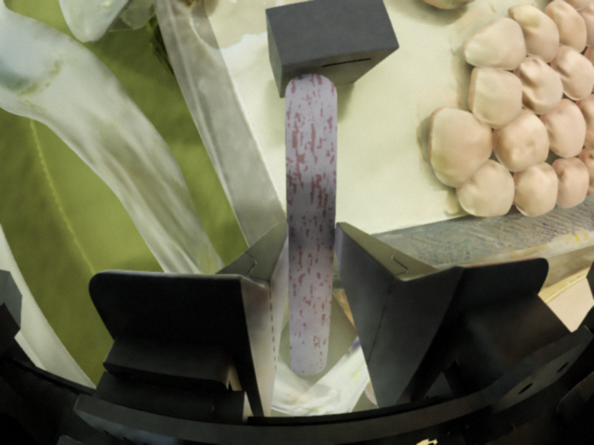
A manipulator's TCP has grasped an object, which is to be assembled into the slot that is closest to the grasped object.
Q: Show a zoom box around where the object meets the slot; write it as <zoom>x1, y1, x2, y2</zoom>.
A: <zoom>200, 50, 450, 300</zoom>
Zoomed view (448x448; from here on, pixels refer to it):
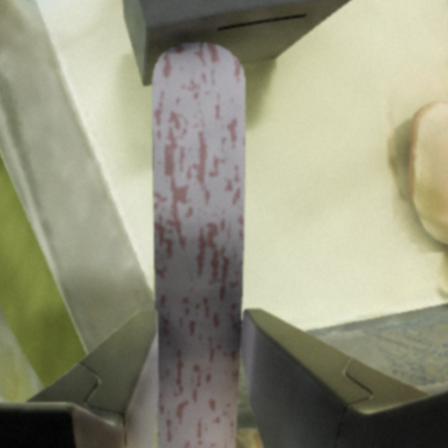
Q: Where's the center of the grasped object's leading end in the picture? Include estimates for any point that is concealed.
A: (198, 42)
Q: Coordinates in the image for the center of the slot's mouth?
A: (262, 21)
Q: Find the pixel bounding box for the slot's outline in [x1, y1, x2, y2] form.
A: [216, 14, 307, 30]
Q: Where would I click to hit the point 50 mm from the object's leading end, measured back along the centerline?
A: (199, 269)
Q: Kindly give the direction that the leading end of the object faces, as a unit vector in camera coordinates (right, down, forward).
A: [-0.01, -0.95, -0.30]
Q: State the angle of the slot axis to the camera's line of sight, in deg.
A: 76 degrees
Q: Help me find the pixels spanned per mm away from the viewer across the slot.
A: 1.1
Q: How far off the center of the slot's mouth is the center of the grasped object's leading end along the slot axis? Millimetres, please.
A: 2.2 mm
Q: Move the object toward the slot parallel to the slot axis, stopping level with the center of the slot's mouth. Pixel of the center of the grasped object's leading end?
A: (196, 33)
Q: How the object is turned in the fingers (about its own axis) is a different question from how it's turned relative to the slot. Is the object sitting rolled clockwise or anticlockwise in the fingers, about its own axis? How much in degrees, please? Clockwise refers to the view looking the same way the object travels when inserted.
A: Clockwise, 4 degrees
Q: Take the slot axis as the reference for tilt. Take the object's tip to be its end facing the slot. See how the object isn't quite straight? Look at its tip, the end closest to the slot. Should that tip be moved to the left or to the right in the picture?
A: Left
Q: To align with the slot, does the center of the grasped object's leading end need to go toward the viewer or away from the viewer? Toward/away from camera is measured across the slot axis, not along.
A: Away
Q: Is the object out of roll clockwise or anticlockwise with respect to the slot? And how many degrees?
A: Clockwise, 2 degrees
